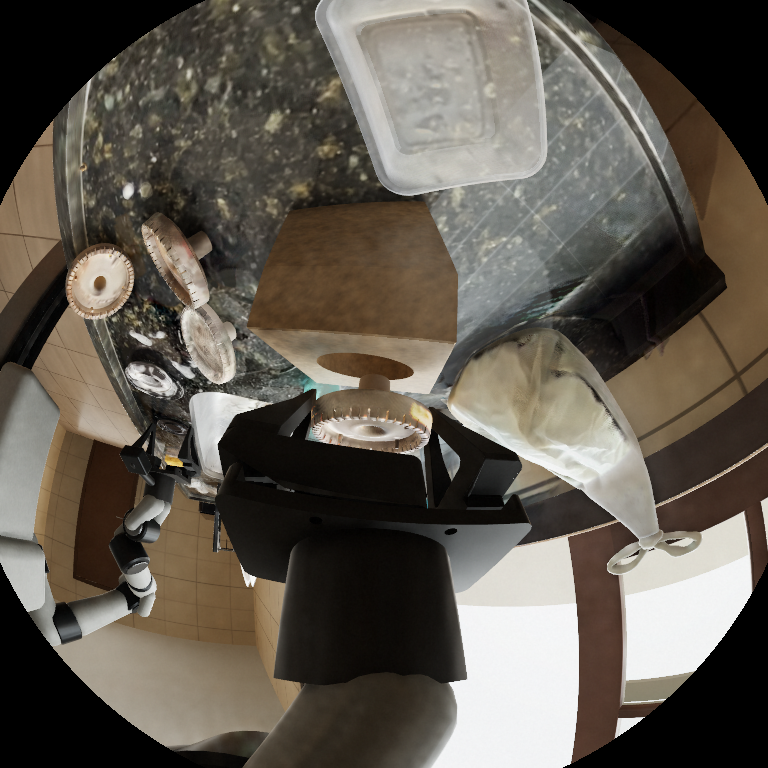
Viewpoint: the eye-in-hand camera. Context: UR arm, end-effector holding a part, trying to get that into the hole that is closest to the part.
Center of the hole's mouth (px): [364, 368]
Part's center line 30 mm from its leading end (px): [370, 426]
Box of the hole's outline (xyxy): [316, 352, 413, 380]
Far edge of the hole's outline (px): [364, 378]
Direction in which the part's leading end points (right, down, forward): [0.06, -0.87, 0.49]
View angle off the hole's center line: 76 degrees
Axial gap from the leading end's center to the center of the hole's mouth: 7.2 mm
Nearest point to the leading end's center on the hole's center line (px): [363, 379]
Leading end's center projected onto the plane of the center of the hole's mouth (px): [376, 370]
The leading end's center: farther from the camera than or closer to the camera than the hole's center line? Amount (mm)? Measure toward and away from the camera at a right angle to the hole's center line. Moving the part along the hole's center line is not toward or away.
Hard to tell from this view: probably between 8.0 mm closer and 3.0 mm farther. A closer look or another angle would help.
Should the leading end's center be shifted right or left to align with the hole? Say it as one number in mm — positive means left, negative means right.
7.1
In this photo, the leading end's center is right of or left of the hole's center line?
Right
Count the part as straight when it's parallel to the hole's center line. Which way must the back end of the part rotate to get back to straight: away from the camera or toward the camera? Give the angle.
Away from the camera, 18°
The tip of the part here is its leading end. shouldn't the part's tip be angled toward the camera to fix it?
yes
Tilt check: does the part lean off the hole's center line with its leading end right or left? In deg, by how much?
Left, 1 degree
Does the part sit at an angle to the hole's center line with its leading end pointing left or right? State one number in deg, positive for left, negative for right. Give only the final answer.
1
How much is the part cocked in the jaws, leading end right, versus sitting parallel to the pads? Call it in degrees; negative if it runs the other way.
-1
